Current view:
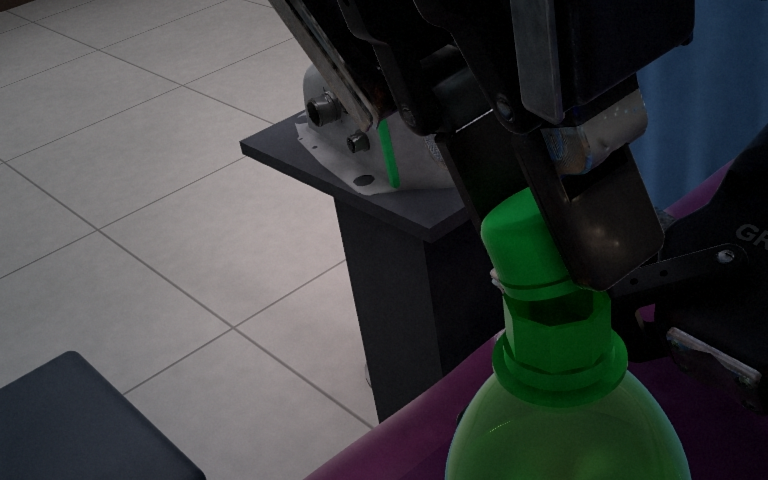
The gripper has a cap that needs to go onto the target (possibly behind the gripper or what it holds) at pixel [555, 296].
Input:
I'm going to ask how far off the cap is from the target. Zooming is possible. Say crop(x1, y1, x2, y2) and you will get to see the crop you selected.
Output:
crop(460, 200, 660, 400)
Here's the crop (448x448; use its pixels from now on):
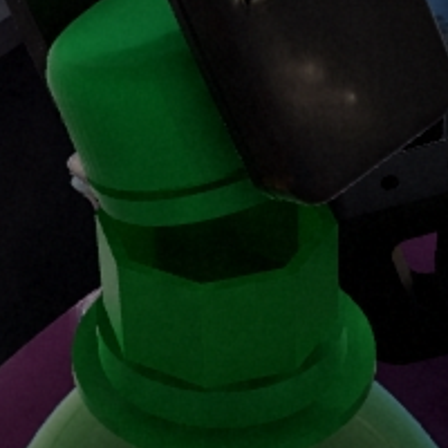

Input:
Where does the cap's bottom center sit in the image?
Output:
(233, 146)

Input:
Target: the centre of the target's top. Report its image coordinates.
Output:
(214, 217)

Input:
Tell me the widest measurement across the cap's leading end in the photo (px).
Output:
296 px

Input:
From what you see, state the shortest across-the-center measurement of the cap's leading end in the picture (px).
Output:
118 px

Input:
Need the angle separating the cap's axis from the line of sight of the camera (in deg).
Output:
66°

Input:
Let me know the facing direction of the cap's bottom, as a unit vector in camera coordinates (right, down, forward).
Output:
[0.41, 0.86, 0.31]

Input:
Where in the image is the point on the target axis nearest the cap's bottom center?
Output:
(212, 160)

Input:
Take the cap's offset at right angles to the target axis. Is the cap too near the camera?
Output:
No

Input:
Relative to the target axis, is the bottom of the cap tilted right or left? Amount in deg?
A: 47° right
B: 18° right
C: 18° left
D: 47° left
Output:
B

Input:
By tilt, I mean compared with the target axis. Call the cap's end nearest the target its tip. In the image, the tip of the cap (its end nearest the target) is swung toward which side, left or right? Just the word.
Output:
right

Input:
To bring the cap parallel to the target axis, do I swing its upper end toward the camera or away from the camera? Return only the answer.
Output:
Toward

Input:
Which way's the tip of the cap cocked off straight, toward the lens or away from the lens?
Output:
Toward
